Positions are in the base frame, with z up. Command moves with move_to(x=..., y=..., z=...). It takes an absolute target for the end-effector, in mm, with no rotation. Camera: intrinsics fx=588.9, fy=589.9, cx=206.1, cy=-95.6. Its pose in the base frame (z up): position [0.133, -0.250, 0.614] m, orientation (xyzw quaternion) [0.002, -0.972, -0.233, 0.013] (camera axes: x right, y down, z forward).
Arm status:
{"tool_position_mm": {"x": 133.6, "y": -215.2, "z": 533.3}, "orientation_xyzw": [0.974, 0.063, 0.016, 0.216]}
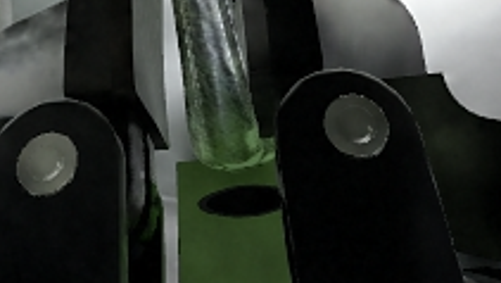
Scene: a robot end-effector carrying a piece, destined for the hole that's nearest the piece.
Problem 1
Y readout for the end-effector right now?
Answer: -215.2
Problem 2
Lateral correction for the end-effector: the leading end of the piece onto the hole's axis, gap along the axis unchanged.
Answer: move_to(x=132.6, y=-214.3, z=536.2)
